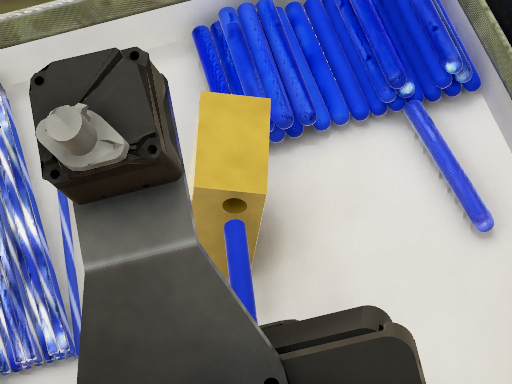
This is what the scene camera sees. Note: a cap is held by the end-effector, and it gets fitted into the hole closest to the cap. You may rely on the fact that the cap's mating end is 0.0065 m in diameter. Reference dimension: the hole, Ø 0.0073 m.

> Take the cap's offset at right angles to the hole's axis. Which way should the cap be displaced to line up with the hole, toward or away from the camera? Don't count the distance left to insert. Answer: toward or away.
toward
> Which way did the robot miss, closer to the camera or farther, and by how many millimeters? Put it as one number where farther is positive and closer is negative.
+1.6 mm
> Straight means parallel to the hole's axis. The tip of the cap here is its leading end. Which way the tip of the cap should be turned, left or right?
It should be turned to the right.
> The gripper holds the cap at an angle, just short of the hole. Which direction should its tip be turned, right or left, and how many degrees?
Right, 8 degrees
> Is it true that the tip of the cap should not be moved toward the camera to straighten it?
No
